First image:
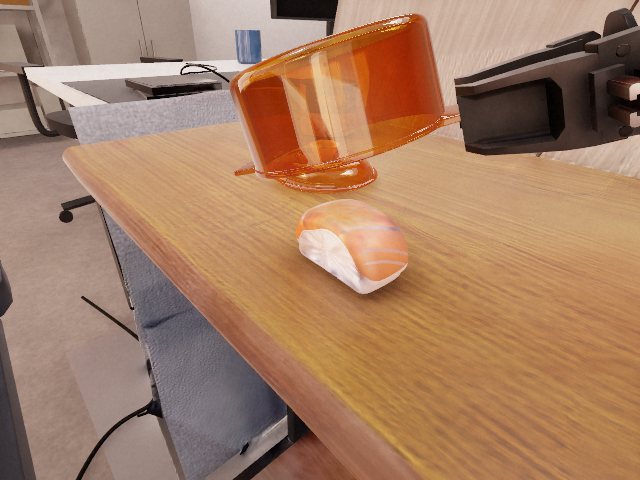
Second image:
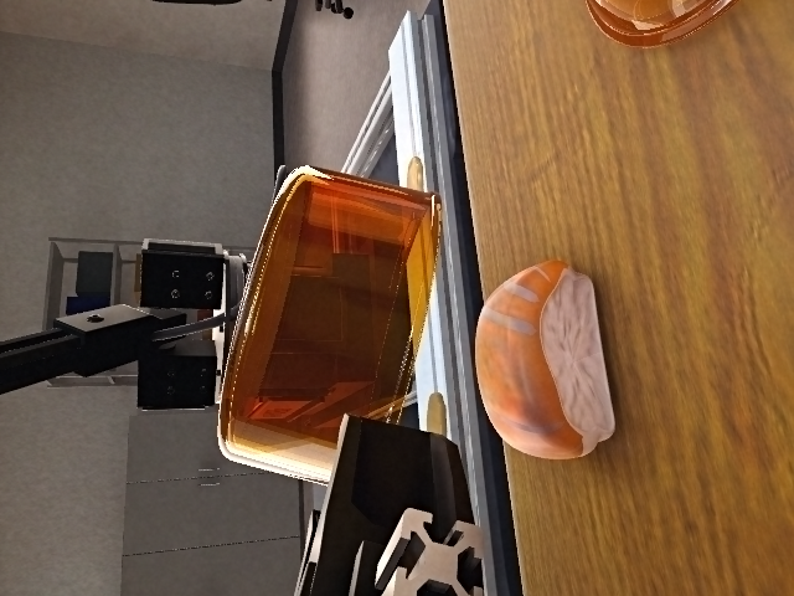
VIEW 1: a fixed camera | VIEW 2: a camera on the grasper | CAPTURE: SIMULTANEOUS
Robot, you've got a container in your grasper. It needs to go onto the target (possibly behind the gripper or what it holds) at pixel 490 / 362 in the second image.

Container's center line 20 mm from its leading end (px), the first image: [335, 96]
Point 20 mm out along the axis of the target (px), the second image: [427, 363]
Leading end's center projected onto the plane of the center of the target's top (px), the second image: [489, 341]
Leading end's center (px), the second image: [397, 341]
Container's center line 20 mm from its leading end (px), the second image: [328, 324]
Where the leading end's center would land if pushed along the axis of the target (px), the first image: [344, 203]

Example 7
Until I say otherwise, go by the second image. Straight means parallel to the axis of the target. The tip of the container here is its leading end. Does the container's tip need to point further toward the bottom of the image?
No
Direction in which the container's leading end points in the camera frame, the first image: [0.29, 0.88, 0.37]
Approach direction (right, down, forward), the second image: [0.94, 0.02, 0.33]
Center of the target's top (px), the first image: [351, 208]
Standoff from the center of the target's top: 29.0 mm
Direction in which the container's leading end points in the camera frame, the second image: [0.97, 0.25, 0.09]

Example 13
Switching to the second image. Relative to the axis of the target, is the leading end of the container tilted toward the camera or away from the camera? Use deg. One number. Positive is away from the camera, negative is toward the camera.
-12.6

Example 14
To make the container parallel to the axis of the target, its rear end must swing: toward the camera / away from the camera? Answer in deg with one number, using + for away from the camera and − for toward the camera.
-12.6
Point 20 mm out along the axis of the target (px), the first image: [354, 167]
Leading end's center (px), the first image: [347, 143]

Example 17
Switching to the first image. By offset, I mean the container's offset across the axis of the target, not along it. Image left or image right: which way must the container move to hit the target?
Image right

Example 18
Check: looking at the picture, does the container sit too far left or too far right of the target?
Too far left

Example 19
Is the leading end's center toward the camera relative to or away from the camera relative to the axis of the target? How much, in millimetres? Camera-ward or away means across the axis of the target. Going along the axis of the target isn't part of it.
Away, 5.2 mm

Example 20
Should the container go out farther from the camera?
No
